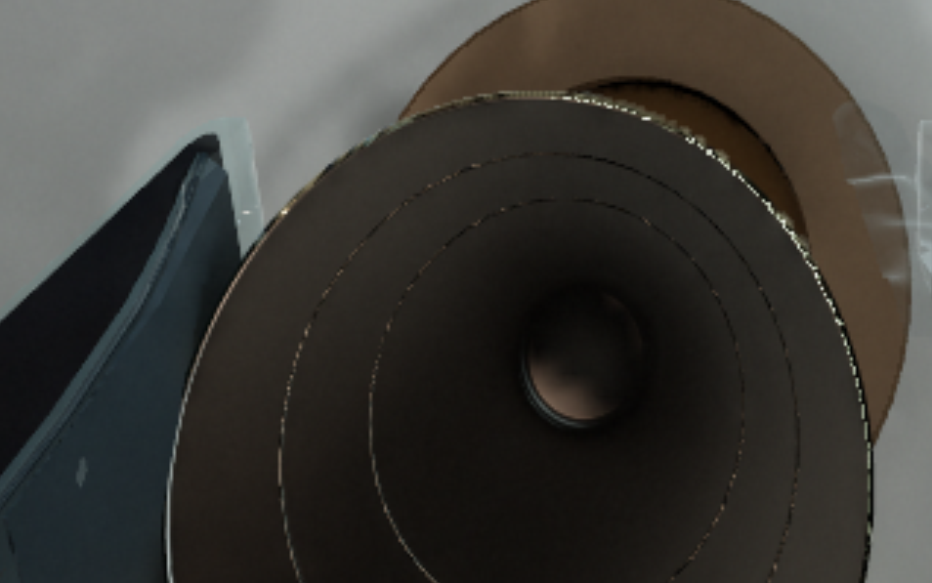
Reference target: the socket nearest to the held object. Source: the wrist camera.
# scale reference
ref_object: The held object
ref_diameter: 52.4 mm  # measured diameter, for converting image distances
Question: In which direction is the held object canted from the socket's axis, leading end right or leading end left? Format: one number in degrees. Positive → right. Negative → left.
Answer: -1
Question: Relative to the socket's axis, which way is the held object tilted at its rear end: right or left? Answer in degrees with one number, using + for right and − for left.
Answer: 1
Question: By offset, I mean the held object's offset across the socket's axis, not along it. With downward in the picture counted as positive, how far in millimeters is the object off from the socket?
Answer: +0.8 mm
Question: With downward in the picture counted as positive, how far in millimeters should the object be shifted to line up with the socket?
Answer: -0.8 mm
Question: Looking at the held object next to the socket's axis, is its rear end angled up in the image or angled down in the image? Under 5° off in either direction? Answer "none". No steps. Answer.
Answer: none
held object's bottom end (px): [630, 277]
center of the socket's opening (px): [628, 270]
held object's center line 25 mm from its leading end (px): [619, 295]
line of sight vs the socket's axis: 6°
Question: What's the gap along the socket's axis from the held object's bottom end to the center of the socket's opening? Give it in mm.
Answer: Hard to tell from nearly end-on: roughly 0 to 19 mm. A look from the side would settle it.
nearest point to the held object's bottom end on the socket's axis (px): [628, 270]
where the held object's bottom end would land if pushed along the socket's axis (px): [630, 276]
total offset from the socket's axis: 0.9 mm
